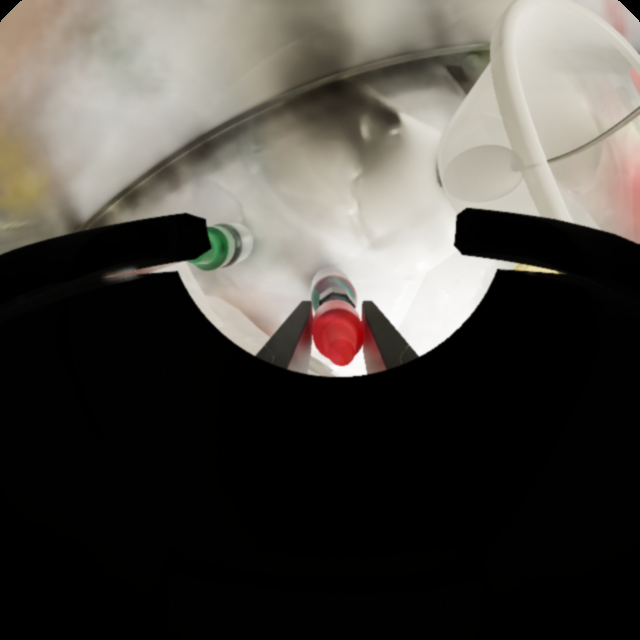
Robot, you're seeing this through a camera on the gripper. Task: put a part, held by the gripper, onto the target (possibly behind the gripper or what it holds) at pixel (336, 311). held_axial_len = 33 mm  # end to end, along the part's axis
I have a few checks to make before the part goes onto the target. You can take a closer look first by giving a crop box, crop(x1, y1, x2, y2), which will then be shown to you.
crop(290, 260, 400, 370)
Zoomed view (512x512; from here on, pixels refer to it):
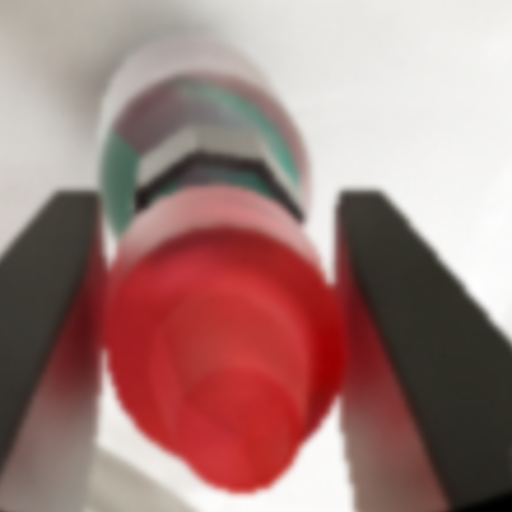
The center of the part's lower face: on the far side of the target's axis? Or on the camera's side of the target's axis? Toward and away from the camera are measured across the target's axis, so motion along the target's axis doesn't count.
Far side
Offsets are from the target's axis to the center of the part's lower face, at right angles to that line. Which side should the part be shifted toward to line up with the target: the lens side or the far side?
the lens side
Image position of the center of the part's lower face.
(217, 297)
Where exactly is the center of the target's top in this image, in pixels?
(214, 237)
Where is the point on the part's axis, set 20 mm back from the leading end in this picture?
(220, 371)
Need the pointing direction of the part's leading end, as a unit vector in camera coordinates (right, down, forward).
[0.04, -0.28, 0.96]
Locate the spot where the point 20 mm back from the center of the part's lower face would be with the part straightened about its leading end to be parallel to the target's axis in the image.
(224, 375)
